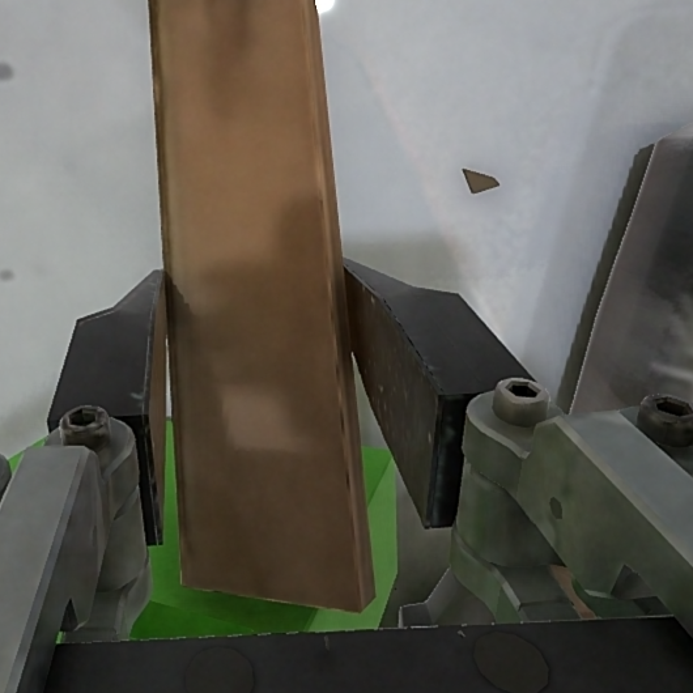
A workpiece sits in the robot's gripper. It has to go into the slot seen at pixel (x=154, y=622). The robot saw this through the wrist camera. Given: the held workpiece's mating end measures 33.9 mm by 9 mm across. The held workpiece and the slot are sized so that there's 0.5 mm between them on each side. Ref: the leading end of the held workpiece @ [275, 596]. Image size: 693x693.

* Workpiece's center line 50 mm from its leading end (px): [254, 316]
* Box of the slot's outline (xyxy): [61, 584, 254, 668]
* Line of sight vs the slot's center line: 53°
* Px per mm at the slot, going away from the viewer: 3.7
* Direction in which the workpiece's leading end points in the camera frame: [0.06, 0.99, -0.15]
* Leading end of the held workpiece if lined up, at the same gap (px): [152, 597]
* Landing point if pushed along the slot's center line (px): [276, 621]
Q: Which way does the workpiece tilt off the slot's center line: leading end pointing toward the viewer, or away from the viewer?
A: Toward
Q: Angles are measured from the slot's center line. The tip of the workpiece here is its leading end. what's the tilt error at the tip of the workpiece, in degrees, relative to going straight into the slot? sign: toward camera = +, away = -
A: +20°
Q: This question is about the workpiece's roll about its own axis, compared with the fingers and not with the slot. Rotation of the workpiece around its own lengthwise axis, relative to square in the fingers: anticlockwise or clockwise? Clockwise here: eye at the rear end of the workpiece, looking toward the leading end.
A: Clockwise
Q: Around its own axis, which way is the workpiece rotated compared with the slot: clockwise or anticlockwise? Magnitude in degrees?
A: Clockwise, 2°
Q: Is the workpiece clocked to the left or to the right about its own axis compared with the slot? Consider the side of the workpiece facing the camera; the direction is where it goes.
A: Left
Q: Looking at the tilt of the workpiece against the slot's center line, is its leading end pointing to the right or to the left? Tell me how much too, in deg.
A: Left, 1°
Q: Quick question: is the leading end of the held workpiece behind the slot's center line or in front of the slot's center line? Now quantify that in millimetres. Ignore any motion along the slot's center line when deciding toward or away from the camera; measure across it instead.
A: In front, 2 mm
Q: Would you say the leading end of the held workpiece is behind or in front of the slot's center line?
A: In front
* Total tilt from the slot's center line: 20°
